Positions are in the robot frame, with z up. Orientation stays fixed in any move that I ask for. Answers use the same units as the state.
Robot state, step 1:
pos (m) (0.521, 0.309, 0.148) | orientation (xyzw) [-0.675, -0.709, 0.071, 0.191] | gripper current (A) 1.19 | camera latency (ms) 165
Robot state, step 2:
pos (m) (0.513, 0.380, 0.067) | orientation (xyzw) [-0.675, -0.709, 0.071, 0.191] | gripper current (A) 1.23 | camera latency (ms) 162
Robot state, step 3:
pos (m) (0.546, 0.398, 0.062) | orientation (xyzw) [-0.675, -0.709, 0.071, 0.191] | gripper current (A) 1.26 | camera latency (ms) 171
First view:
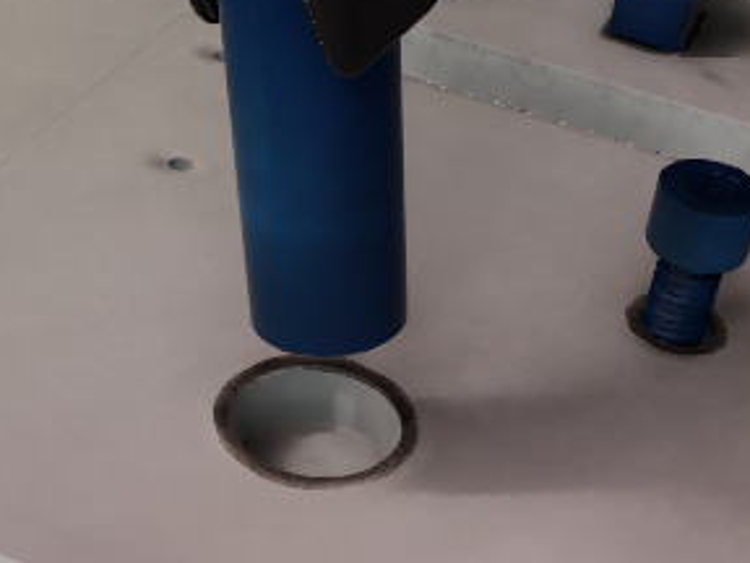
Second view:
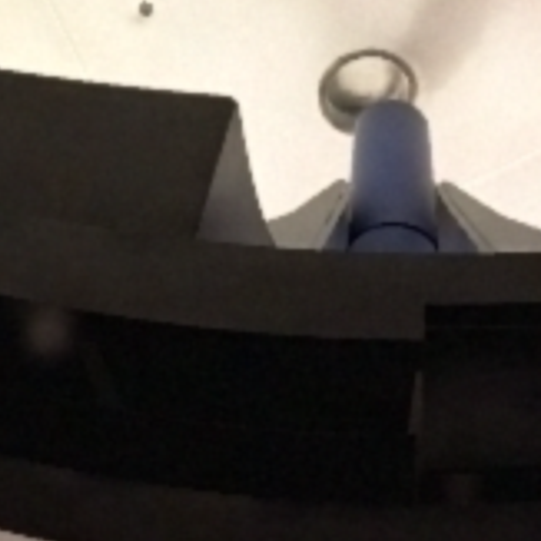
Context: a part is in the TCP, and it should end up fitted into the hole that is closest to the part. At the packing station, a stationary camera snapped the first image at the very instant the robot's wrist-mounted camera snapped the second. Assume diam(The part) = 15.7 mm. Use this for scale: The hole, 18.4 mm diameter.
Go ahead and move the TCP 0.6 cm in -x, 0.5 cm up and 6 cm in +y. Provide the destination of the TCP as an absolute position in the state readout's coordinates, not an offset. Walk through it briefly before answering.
Now at (0.546, 0.398, 0.062)
Move by (-0.006, 0.060, 0.005)
x: 0.546 - 0.006 = 0.540
y: 0.398 + 0.060 = 0.458
z: 0.062 + 0.005 = 0.067
Final answer: (0.540, 0.458, 0.067)
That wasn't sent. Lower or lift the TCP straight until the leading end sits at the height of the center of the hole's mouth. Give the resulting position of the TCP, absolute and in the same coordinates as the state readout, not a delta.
(0.546, 0.398, 0.046)
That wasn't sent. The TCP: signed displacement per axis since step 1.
(0.025, 0.089, -0.086)
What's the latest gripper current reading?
1.26 A
